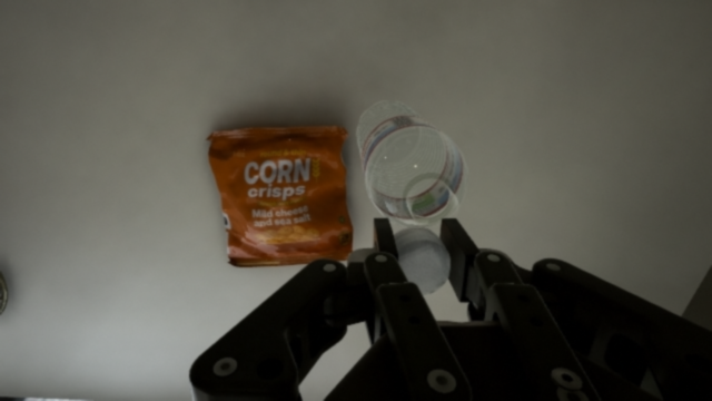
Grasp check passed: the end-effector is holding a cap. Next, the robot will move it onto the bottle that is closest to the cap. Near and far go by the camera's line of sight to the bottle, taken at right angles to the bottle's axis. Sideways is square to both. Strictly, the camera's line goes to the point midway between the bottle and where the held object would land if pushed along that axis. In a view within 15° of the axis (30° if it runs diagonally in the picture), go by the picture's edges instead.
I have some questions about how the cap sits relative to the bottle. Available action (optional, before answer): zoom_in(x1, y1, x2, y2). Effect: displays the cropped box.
zoom_in(290, 90, 490, 290)
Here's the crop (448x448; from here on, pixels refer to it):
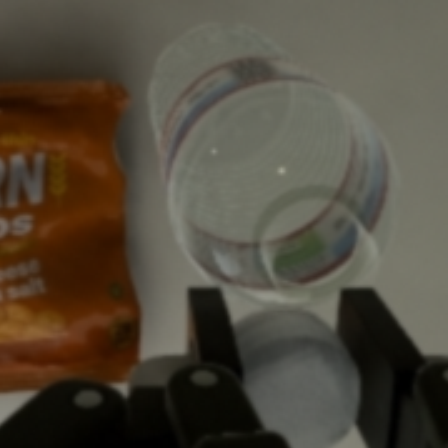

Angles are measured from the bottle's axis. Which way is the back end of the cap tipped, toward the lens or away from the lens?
Toward the lens

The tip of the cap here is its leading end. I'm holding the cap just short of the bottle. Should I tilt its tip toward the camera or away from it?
Toward the camera.

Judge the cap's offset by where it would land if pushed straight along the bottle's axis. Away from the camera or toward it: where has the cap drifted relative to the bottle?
Away from it

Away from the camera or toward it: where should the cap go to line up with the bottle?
Toward it

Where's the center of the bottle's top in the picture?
(311, 245)

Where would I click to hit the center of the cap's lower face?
(278, 369)

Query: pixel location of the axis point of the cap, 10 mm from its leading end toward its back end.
(288, 391)

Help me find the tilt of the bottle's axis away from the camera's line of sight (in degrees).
26 degrees

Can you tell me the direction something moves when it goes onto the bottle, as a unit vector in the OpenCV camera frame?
[-0.05, -0.38, 0.92]

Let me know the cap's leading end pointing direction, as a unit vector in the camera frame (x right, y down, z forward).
[-0.05, -0.29, 0.95]

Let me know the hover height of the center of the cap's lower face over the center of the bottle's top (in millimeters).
34.7 mm

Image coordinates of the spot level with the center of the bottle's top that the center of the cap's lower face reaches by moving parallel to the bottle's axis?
(250, 296)

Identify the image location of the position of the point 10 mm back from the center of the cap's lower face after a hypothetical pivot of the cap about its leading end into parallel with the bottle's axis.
(288, 395)

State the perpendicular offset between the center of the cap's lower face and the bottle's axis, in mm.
19.8 mm
